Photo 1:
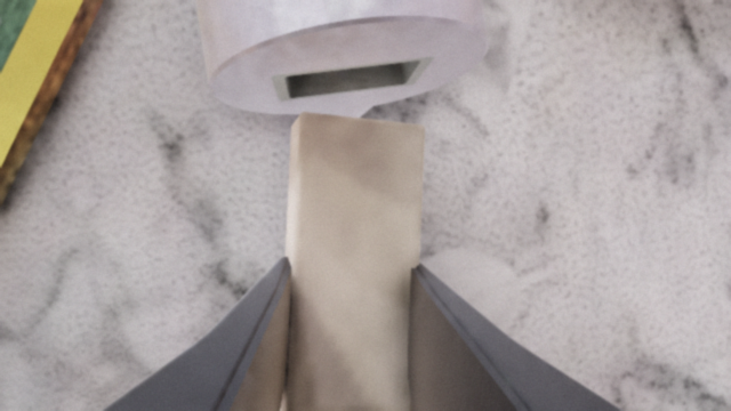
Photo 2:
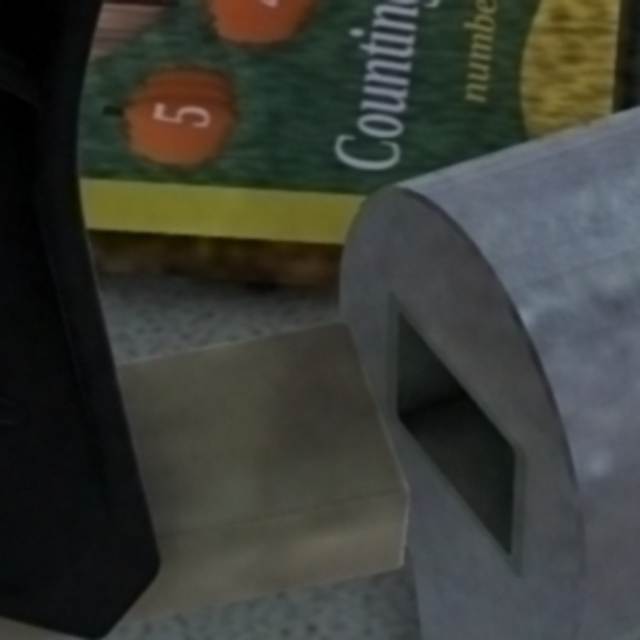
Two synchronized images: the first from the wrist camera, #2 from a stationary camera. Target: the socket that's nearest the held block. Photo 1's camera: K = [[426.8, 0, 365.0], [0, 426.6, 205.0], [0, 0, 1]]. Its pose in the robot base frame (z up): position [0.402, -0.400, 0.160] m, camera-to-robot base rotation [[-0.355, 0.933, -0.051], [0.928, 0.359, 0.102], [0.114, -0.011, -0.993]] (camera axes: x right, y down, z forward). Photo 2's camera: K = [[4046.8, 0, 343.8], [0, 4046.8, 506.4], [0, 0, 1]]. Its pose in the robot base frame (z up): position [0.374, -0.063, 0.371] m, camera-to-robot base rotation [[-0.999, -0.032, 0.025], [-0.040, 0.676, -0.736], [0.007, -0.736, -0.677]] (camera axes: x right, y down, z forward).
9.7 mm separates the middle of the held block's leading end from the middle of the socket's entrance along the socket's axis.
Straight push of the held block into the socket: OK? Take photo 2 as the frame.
No. Tilt the held block's rear end 8° down in the image and 9° towards the camera, pivoting on its leading end. Twist it 11° counterclockwise, as seen from its rear end. Move the held block 1.7 mm down in the image and 1.1 mm away from the camera. Then slide it straight in.
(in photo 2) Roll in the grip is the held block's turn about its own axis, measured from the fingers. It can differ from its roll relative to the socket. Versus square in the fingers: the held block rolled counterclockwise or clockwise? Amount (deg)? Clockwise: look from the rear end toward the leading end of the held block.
12° clockwise
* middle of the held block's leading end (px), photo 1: [356, 124]
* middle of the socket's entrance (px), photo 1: [351, 80]
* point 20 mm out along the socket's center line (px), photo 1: [365, 173]
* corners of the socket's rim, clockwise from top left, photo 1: [284, 76], [421, 60], [405, 84], [289, 98]
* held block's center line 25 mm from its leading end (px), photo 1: [350, 244]
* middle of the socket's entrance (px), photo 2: [454, 433]
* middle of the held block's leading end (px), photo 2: [376, 443]
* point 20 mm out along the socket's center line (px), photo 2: [295, 487]
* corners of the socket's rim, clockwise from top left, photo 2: [398, 309], [515, 450], [510, 558], [396, 416]
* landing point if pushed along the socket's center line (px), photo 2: [452, 417]
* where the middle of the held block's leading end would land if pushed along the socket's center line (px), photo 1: [349, 78]
